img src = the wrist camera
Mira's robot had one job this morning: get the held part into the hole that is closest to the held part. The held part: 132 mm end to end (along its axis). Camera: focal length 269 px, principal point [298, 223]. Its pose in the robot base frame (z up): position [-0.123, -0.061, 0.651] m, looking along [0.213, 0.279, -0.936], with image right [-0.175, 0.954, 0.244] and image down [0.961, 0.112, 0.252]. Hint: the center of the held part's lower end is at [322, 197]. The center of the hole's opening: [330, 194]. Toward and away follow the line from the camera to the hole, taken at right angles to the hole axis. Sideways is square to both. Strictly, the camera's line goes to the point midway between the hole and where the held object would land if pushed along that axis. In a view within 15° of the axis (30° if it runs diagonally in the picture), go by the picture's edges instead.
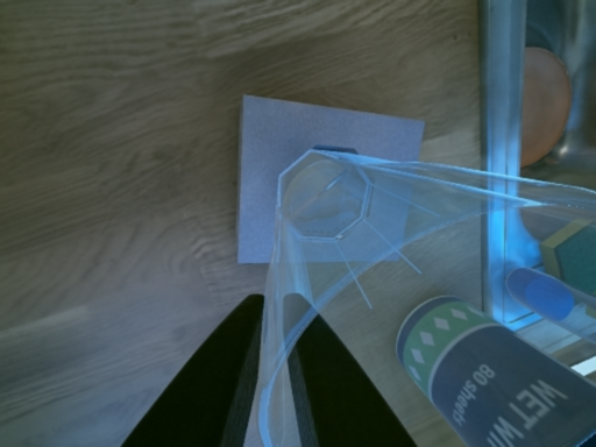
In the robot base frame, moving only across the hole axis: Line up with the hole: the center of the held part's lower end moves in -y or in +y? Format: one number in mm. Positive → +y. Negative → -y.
+9.7
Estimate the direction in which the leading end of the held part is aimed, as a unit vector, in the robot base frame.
[-0.13, 0.09, -0.99]
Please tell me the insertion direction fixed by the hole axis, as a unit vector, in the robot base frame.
[0.00, 0.00, -1.00]
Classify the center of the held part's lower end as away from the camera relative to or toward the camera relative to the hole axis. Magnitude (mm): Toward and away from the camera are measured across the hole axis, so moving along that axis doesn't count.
toward, 9.1 mm
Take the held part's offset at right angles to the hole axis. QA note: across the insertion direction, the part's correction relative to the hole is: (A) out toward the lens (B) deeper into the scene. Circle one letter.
B
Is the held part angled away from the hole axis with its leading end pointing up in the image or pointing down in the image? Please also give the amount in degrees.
up, 8.8°
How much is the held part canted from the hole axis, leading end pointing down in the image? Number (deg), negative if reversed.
-8.8
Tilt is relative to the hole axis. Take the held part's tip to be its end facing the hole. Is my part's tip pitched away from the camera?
Yes.
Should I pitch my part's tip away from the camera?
No.
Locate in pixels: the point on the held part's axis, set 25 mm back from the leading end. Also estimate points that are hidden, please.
[332, 210]
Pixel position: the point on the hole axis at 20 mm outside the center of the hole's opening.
[341, 199]
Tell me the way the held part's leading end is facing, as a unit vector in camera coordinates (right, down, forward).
[-0.13, -0.37, 0.92]
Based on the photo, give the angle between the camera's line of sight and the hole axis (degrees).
22.8°
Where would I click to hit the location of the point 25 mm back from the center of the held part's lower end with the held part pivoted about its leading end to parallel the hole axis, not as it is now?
[337, 204]
